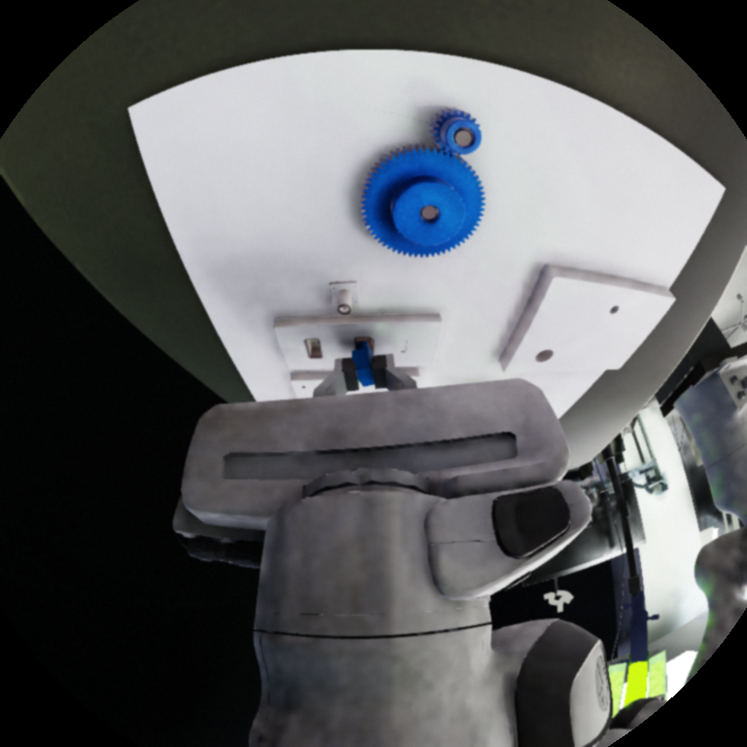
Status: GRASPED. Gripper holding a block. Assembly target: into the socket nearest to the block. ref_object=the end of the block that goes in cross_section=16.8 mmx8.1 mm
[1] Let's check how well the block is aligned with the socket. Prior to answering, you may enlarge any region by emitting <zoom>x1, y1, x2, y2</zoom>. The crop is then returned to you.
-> <zoom>330, 310, 430, 410</zoom>
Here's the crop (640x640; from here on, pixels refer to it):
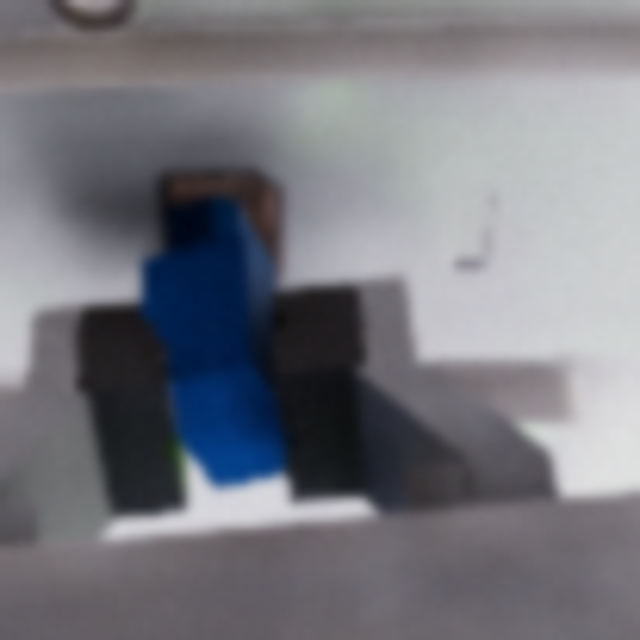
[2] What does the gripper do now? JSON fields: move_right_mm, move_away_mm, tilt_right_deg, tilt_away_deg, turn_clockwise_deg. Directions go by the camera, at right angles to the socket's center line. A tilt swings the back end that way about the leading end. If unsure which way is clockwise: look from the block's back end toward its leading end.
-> {"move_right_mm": 0.0, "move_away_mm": -0.6, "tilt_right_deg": -1, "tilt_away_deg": 0, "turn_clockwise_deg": 19}
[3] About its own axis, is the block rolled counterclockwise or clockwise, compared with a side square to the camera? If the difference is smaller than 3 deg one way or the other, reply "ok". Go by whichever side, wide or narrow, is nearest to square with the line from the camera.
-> counterclockwise
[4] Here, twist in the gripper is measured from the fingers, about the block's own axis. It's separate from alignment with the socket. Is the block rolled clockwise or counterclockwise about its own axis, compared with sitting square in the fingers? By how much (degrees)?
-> counterclockwise, 15 deg
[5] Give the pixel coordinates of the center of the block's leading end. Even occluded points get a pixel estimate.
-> (224, 242)
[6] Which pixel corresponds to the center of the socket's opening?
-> (223, 236)
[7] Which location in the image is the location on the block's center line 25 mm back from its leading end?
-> (234, 424)
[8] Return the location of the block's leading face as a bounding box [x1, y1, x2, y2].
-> [168, 196, 272, 292]
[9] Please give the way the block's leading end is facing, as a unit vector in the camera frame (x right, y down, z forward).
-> [-0.06, -0.82, 0.57]
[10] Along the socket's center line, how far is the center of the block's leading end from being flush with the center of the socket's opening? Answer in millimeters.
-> 0.5 mm
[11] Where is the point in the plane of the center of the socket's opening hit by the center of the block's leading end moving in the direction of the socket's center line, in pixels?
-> (223, 239)
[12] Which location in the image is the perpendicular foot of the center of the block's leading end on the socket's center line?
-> (224, 239)
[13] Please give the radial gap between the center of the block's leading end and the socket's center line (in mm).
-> 0.6 mm
